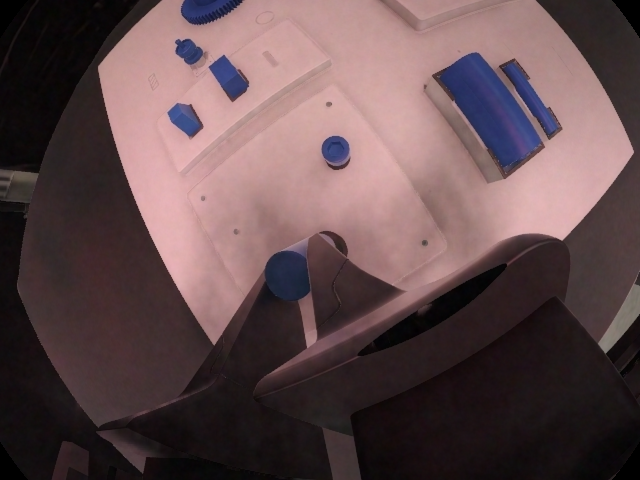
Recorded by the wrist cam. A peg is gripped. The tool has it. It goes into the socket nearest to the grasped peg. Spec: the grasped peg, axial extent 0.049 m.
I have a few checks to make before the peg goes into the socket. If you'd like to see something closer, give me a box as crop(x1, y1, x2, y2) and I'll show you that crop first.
crop(260, 200, 360, 300)
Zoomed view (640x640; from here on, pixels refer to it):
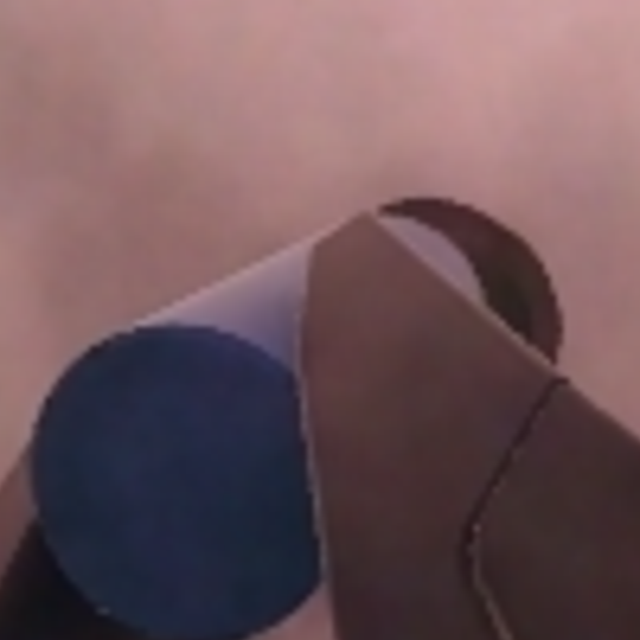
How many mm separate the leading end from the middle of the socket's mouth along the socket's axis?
Unclear when looking along the axis: about 4 to 19 mm. A look from the side would help.
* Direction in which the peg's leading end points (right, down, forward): [0.20, -0.13, 0.97]
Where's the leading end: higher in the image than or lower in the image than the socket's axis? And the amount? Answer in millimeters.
2 mm higher
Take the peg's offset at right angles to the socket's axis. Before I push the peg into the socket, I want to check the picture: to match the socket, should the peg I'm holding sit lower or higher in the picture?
lower
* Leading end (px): (383,319)
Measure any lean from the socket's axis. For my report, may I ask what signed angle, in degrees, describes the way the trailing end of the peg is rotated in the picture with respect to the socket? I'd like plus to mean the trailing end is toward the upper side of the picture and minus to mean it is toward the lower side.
-3°
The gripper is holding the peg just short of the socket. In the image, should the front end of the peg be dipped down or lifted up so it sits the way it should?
down
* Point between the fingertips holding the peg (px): (244,396)
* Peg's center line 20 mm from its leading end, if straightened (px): (337,353)
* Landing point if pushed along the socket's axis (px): (399,307)
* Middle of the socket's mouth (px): (427,334)
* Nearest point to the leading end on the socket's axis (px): (413,348)
